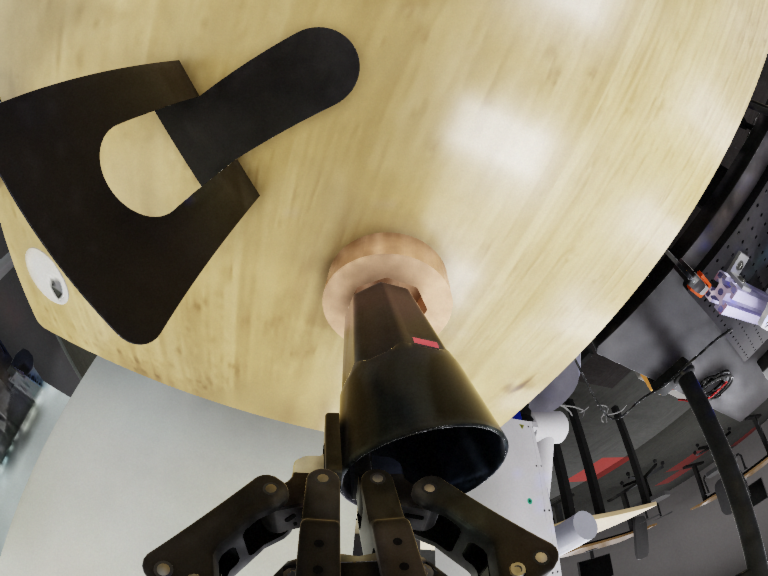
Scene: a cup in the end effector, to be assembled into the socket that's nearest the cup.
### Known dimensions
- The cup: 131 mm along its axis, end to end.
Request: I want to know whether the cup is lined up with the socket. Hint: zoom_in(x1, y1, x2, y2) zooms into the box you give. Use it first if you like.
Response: zoom_in(210, 180, 540, 510)
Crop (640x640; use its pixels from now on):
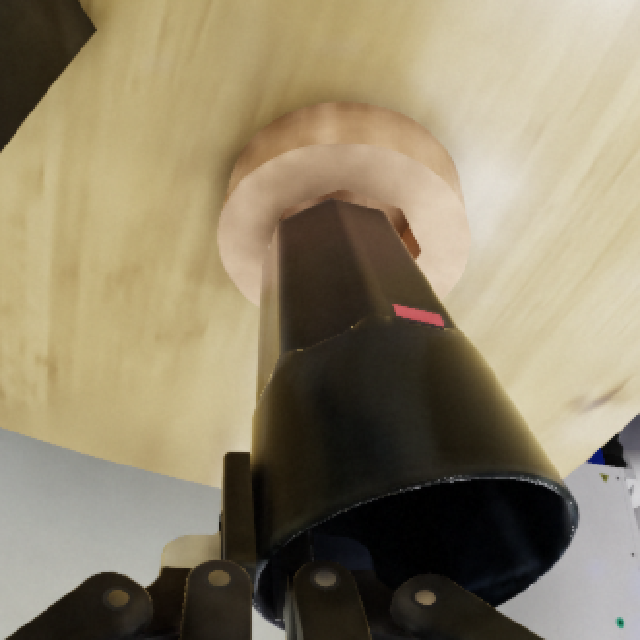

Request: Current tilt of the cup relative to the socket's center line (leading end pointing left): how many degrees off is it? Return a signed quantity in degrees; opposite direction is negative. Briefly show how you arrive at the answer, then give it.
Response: Leading end at [332, 258]
50 mm back along its center line: [357, 346]
If it were straight, that would be at [327, 364]
The difference has a component of 28.6 px right
At about 3.18 px/mm, that's 28.6 / 3.18 = 9.0 mm
Its rear end leans asin(9.0 / 50) = 10° that way, so its leading end points left
So: 10

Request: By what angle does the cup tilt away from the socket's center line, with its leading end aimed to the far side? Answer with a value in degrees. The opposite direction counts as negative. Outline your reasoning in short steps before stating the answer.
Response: If it were straight, the cup would be seen about 43° from end-on
It's seen about 35° from end-on
Its rear end leans 43 - 35 = 8° to the near side, so its leading end points to the far side
So: 8

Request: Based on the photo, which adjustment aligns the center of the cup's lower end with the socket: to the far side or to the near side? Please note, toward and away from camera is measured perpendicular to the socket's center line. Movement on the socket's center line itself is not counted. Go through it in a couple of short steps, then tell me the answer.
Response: Leading end at [332, 258], socket at [343, 251]
Gap along the axis ≈ 7.8 mm
Pushed straight in, it lands at [333, 244]
Its miss has a component of 6.3 px to the near side
Scale that way ≈ 1.94 px/mm
Offset = 6.3 / 1.94 = 3.2 mm
So: far side

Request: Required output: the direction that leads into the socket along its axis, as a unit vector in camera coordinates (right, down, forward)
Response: [0.02, -0.62, 0.78]

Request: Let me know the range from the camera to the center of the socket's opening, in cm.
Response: 25.1 cm

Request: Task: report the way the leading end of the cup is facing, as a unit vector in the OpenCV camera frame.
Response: [-0.16, -0.49, 0.86]

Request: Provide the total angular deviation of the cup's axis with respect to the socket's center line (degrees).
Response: 14°
